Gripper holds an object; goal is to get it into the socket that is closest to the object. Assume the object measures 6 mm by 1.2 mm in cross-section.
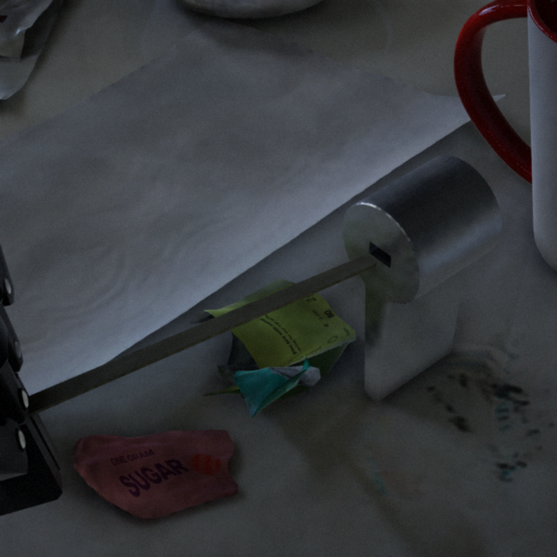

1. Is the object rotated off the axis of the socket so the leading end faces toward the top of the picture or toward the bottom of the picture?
down
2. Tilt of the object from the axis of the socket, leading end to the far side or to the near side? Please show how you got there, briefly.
If it were straight, the object would be seen about 57° from end-on
It's seen about 48° from end-on
Its rear end leans 57 - 48 = 9° to the near side, so its leading end points to the far side
Answer: far side
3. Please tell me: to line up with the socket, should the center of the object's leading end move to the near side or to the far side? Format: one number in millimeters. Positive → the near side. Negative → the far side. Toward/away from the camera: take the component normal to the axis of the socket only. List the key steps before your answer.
Leading end at [372, 259], socket at [379, 254]
Gap along the axis ≈ 1.6 mm
Pushed straight in, it lands at [375, 257]
Its miss has a component of 5.0 px to the far side
Scale that way ≈ 1.67 px/mm
Offset = 5.0 / 1.67 = 3.0 mm
Answer: +3.0
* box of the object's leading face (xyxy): [365, 253, 379, 265]
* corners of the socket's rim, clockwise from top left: [369, 241], [391, 256], [390, 268], [368, 252]
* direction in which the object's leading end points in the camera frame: [0.72, -0.30, 0.62]
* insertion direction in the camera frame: [0.75, -0.45, 0.48]
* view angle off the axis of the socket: 57 degrees
